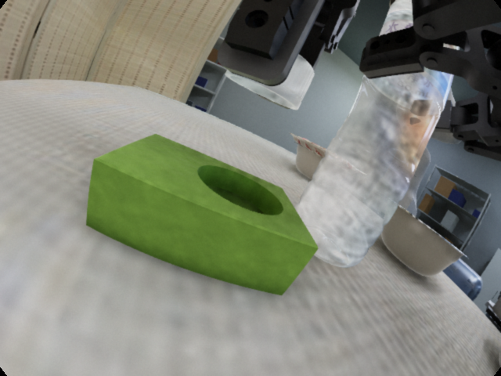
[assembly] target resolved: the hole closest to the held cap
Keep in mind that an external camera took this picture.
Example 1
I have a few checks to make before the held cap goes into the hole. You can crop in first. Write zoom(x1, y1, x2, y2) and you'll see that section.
zoom(140, 40, 370, 270)
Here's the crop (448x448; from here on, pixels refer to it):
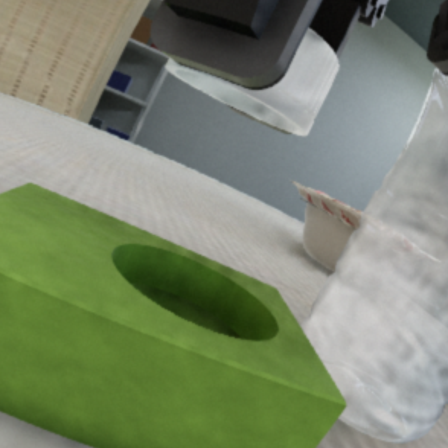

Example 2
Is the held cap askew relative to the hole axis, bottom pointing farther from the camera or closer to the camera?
farther

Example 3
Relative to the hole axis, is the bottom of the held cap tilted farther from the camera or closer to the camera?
farther

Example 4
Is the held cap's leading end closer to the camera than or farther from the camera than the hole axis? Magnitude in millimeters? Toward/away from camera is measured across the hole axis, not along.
5.2 mm farther

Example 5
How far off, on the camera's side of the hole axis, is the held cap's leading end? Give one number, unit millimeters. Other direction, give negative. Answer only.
-5.2

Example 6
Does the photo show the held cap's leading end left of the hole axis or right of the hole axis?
left

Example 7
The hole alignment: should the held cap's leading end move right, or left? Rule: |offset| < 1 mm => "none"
right

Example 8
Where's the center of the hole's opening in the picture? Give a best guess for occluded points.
(197, 287)

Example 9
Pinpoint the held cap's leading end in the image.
(235, 100)

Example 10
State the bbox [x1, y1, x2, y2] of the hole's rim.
[111, 243, 278, 340]

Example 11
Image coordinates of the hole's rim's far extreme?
(203, 264)

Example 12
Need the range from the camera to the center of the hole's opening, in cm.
8.1 cm

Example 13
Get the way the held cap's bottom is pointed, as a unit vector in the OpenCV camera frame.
[-0.44, 0.84, 0.31]

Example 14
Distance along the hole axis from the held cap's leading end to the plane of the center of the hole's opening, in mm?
36.2 mm

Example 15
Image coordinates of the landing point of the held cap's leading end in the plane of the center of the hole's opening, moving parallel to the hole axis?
(159, 260)
